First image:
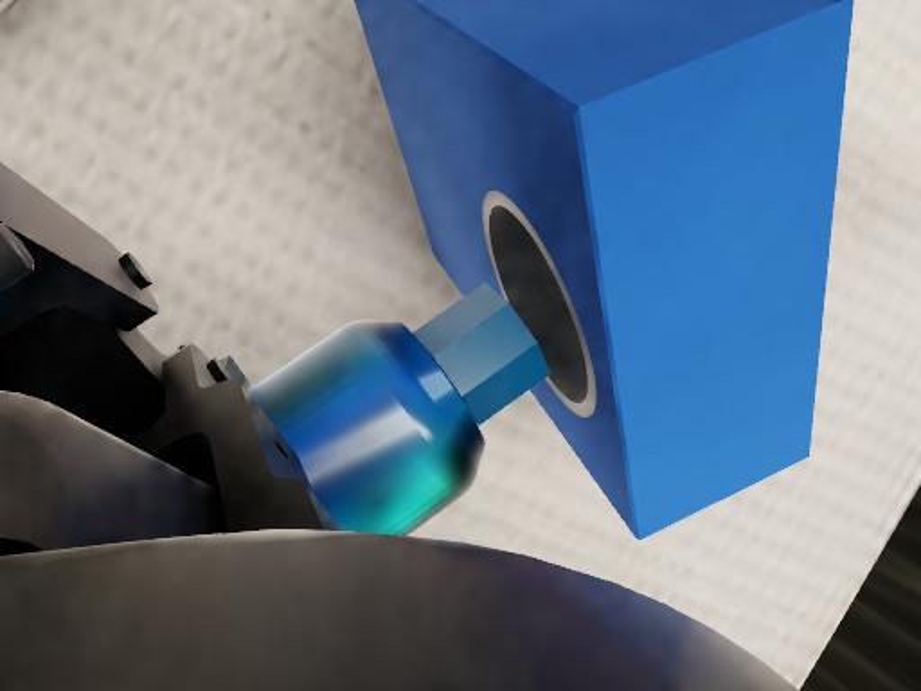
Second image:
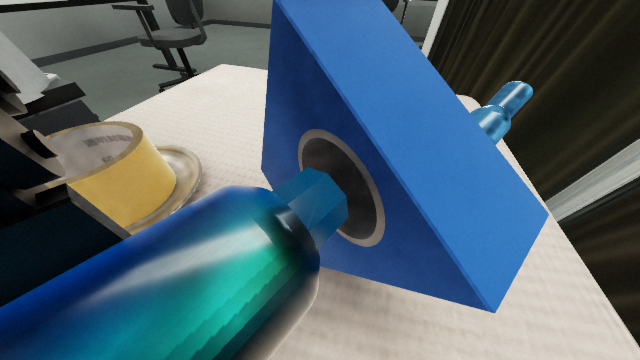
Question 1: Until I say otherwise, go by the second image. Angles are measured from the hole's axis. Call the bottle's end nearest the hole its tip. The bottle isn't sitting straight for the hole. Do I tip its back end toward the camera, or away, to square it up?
Away
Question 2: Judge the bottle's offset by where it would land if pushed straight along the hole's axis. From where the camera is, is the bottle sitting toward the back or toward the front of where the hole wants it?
front
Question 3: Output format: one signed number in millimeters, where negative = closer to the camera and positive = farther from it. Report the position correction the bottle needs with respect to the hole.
4.7
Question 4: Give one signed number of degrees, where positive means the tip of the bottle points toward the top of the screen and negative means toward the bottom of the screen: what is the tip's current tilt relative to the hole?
8
